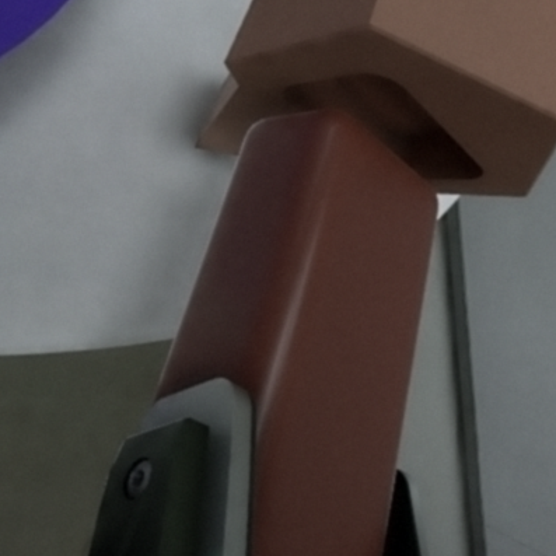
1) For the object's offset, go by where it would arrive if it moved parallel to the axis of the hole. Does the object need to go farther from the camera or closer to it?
Farther from the camera, by 3.7 mm.
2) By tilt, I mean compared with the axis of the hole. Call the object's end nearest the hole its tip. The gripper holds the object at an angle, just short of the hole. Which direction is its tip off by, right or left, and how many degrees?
Left, 2.8 degrees
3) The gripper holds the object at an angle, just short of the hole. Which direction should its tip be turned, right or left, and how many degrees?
Right, 2.8 degrees
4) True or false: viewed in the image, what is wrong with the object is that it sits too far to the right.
False
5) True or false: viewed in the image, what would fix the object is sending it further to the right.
True
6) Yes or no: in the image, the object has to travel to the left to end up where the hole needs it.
No
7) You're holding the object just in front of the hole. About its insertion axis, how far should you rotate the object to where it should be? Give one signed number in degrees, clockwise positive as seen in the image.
-2.0°
